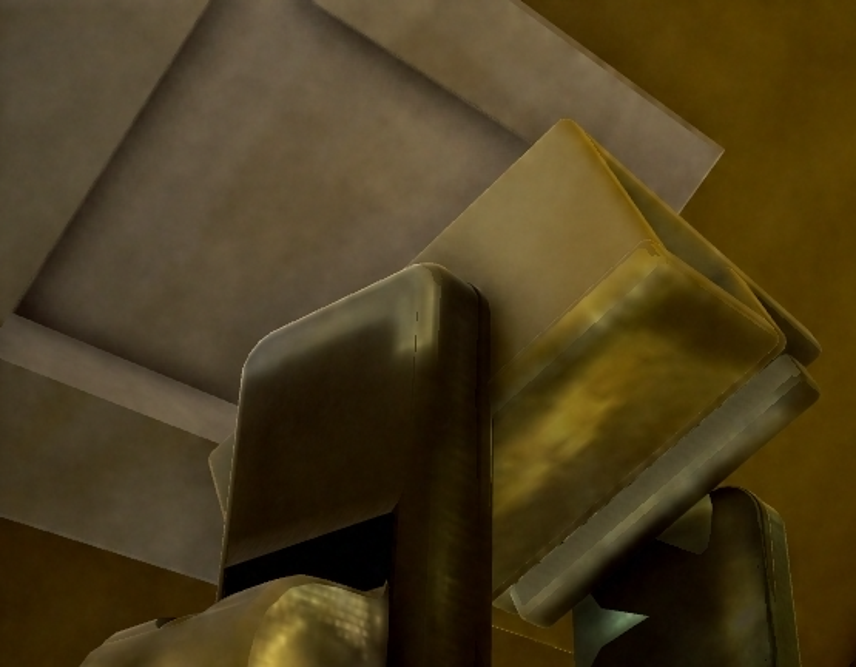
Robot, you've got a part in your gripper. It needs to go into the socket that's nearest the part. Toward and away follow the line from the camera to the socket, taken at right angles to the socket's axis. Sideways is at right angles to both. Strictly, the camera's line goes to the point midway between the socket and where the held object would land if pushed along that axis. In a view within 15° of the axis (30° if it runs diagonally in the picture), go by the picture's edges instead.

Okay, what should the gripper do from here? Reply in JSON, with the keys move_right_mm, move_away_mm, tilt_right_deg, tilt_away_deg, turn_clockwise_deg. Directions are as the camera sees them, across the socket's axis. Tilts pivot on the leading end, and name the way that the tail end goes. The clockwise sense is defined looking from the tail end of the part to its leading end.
{"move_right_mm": -10.5, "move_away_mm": -11.2, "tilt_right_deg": 7, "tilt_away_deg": -9, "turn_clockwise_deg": -7}
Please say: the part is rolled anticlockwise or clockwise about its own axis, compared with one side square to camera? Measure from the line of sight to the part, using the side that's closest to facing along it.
anticlockwise
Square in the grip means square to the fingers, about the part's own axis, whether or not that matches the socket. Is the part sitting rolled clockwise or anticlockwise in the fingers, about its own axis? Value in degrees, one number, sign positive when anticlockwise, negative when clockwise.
1
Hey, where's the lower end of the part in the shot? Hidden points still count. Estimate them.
(529, 386)
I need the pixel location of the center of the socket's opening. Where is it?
(303, 257)
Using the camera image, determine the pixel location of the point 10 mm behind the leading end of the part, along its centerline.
(568, 461)
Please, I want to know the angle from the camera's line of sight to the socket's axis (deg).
29
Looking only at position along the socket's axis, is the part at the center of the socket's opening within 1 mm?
no
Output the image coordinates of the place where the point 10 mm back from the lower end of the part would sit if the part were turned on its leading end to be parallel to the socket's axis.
(574, 442)
